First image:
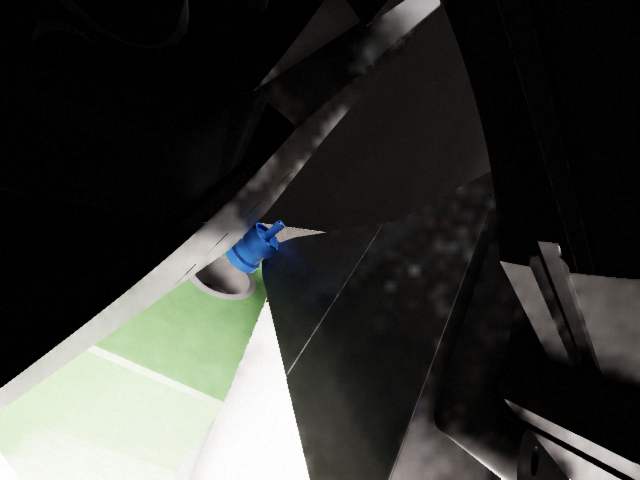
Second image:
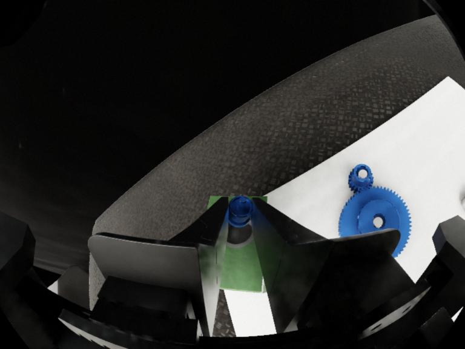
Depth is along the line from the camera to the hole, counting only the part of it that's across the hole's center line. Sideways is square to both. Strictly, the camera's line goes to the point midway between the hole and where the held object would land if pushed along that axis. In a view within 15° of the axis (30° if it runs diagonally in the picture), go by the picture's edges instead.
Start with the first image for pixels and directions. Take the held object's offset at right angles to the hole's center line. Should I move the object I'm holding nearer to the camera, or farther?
I should move it nearer.
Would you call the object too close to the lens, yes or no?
No
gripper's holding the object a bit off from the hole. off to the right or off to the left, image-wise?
to the right
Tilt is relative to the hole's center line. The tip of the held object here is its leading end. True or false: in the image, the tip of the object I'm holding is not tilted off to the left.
False
